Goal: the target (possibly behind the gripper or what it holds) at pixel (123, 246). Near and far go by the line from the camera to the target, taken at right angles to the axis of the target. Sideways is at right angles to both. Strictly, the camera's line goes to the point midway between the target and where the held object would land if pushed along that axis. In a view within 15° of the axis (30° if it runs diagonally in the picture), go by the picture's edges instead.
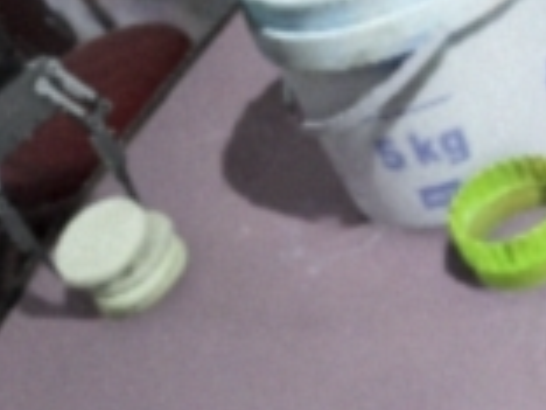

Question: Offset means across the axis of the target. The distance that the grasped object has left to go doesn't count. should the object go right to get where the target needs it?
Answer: yes
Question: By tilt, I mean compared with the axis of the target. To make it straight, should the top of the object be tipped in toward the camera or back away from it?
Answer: It should be tipped 9 degrees back away from the camera.
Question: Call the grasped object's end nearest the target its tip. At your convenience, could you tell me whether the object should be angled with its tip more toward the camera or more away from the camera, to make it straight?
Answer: Toward
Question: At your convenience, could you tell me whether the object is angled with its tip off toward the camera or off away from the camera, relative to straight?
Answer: Away
